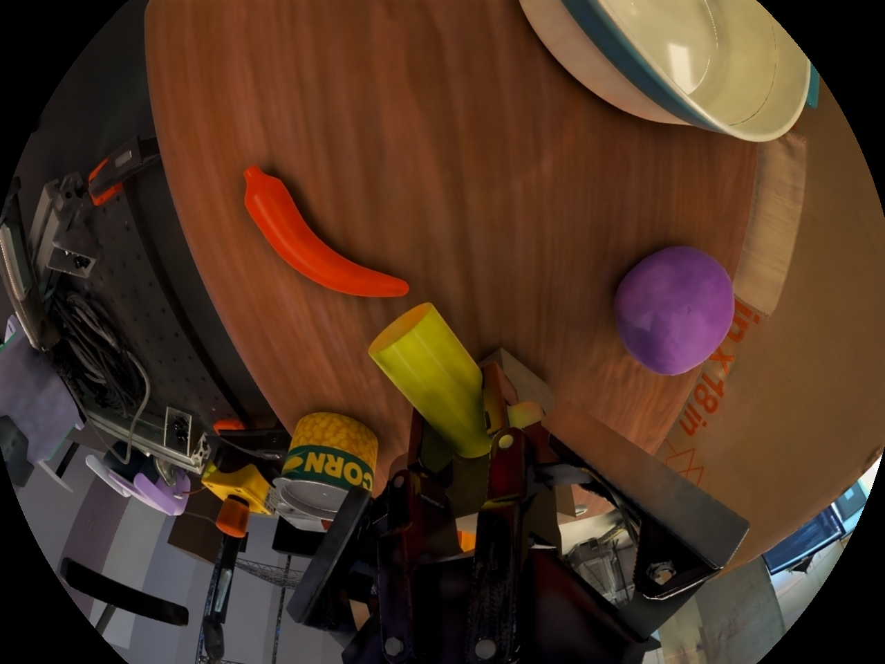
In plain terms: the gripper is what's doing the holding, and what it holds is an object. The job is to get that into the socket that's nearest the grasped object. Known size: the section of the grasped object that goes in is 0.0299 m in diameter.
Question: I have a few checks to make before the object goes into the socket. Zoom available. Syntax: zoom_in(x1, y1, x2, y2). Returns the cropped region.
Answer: zoom_in(270, 260, 570, 560)
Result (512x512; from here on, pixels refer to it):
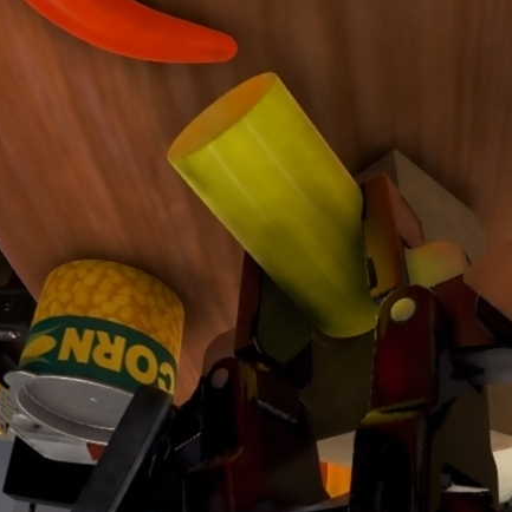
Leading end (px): [363, 291]
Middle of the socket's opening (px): [346, 296]
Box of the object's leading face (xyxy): [315, 248, 414, 338]
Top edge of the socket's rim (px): [372, 248]
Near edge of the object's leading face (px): [398, 309]
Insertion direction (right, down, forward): [0.73, 0.54, 0.41]
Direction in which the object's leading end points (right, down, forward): [0.57, 0.76, 0.31]
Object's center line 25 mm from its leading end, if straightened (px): [291, 251]
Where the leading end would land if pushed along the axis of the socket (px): [377, 299]
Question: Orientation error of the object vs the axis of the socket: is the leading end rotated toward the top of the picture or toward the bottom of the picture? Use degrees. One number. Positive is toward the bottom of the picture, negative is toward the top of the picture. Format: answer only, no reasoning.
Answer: 17
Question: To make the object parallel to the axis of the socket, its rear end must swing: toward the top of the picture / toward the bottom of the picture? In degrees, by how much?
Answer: Down, 17°
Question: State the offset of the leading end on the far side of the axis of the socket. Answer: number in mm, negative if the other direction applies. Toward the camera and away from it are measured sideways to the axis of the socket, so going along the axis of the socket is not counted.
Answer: -12.1
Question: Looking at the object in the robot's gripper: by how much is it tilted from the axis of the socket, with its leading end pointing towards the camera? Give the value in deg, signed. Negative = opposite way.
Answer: 1
